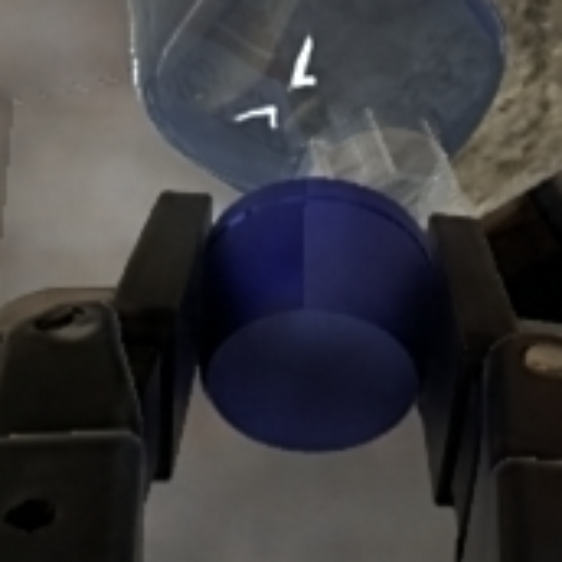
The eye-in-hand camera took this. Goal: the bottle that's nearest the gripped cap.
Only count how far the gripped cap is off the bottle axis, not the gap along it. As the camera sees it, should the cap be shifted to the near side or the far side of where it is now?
the far side

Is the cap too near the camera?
Yes

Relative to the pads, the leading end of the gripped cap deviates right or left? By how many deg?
0°

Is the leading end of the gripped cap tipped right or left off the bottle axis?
Right

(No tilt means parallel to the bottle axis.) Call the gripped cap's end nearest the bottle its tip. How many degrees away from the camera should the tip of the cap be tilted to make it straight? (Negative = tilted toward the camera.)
-5°

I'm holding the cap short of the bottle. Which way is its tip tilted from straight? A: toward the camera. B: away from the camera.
B
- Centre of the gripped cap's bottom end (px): (317, 265)
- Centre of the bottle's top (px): (396, 239)
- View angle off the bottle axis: 44°
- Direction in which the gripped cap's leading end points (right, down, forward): [-0.01, -0.60, 0.80]
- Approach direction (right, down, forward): [-0.22, -0.61, 0.76]
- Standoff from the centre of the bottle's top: 9.0 mm
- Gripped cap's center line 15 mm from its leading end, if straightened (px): (339, 346)
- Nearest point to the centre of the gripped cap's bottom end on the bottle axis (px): (412, 279)
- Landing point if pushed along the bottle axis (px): (306, 224)
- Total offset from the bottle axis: 14.8 mm
